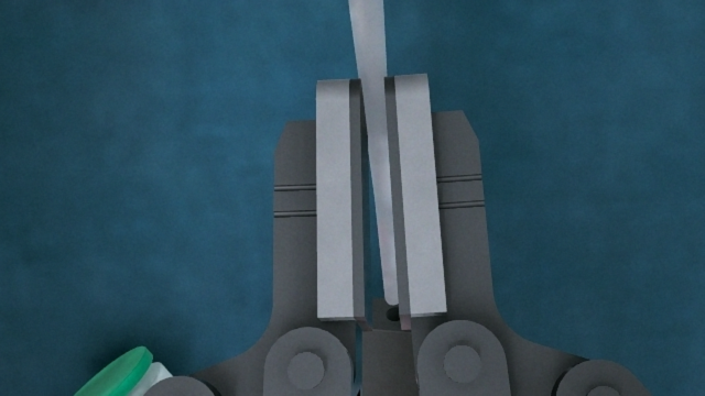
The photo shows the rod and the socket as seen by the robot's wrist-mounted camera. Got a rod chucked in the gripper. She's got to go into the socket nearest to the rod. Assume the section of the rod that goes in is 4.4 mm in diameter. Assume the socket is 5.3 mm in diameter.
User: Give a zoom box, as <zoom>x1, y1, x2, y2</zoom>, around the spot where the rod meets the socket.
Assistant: <zoom>300, 170, 470, 340</zoom>
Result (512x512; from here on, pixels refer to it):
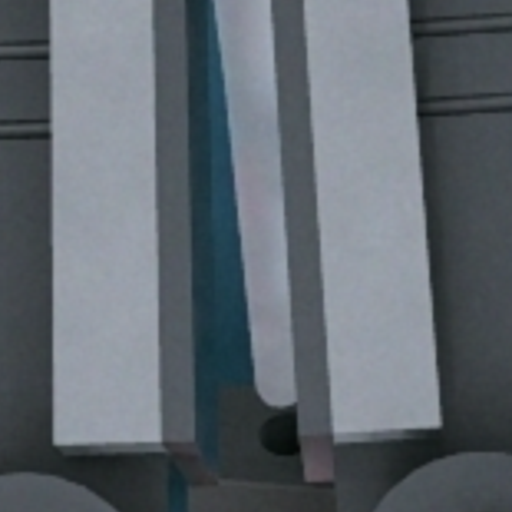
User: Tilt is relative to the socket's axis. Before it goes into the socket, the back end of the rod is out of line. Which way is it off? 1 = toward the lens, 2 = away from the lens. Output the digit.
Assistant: 1
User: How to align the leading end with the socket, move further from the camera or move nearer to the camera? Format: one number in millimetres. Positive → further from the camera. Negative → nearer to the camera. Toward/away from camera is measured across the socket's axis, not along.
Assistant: 0
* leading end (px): [280, 386]
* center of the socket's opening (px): [287, 434]
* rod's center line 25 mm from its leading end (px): [270, 278]
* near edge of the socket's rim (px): [289, 455]
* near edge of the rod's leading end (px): [282, 409]
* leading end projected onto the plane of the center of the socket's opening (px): [285, 437]
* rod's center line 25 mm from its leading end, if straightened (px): [261, 176]
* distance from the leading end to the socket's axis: 0 mm
